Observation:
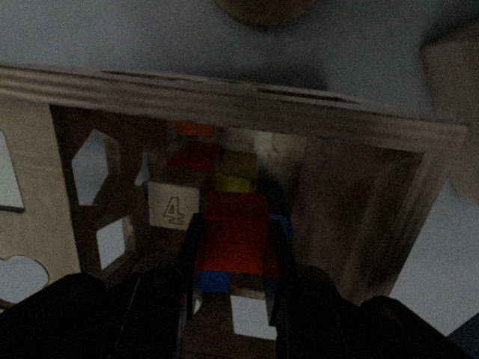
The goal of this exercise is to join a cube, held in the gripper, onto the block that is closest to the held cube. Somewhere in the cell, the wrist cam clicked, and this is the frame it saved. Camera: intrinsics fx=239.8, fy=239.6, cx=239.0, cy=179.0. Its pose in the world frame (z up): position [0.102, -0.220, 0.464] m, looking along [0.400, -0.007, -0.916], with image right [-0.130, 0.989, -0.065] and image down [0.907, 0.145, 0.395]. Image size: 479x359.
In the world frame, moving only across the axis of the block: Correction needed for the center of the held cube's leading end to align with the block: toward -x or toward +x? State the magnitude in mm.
5.9 mm +x
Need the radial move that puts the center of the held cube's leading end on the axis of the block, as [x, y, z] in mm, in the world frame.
[5.9, -3.2, 0.0]
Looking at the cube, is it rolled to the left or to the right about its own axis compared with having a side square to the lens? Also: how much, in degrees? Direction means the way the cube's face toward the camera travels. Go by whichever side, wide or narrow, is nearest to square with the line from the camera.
2° right
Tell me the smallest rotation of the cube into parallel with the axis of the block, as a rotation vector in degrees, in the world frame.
[3, 1, 0]
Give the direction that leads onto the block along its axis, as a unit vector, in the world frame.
[0.00, 0.00, -1.00]
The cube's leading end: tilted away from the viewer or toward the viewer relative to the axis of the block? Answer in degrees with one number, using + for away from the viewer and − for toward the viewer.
1
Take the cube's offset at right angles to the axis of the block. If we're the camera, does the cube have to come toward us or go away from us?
away from us
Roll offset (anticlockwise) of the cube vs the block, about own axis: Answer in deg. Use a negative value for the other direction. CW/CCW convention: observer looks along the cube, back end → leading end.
3
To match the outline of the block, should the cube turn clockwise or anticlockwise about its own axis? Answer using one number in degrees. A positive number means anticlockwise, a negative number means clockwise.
-3
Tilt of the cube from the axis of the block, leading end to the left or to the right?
left
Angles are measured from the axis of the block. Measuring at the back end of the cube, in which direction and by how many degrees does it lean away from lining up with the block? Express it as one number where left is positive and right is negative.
-3°
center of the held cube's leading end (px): (235, 215)
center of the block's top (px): (234, 194)
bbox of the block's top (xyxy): [211, 172, 258, 215]
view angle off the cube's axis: 31°
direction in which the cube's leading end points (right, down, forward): [0.01, -0.39, 0.92]
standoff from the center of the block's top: 34.7 mm
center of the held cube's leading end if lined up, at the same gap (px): (228, 223)
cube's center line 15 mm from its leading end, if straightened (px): (233, 232)
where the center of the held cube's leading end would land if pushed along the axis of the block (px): (239, 187)
